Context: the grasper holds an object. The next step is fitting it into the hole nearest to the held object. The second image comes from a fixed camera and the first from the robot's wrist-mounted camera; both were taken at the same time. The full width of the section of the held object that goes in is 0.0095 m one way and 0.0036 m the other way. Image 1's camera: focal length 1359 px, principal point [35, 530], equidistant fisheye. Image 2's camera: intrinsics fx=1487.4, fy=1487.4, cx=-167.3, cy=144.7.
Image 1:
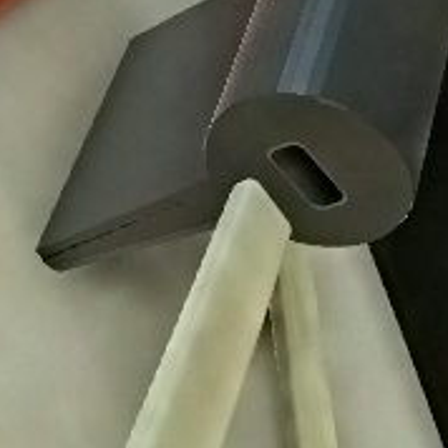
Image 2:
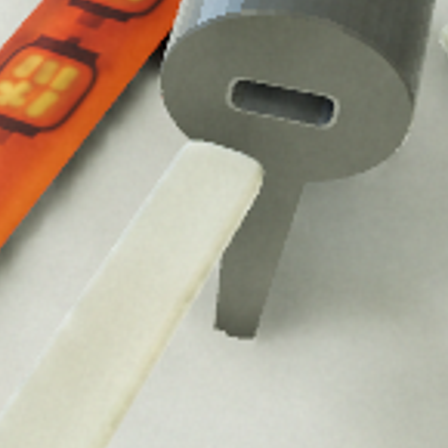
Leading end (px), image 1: [264, 203]
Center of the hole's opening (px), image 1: [307, 176]
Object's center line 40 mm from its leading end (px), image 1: [187, 414]
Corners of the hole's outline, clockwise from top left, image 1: [266, 153], [298, 142], [347, 199], [315, 208]
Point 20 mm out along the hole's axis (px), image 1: [270, 295]
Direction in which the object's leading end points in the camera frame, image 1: [0.32, -0.71, 0.63]
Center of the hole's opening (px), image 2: [282, 102]
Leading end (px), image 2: [228, 156]
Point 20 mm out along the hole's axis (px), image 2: [246, 244]
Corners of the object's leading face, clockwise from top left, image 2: [191, 130], [270, 157], [264, 182], [187, 155]
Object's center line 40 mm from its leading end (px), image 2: [71, 401]
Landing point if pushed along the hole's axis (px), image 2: [242, 103]
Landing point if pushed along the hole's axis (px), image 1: [279, 157]

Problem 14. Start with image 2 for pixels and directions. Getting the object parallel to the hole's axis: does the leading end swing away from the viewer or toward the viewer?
Toward

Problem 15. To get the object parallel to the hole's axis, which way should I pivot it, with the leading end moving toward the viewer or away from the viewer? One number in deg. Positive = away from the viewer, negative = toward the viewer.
-11

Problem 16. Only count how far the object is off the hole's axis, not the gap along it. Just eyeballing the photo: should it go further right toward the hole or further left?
It should go further right.

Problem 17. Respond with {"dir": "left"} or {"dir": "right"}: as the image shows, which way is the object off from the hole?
{"dir": "left"}

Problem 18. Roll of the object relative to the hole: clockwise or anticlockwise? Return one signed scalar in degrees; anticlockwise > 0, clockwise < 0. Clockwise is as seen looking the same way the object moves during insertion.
1

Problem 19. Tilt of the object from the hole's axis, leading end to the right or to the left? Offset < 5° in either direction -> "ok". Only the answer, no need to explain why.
Right

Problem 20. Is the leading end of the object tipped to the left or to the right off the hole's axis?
Right

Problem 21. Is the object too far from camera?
Yes
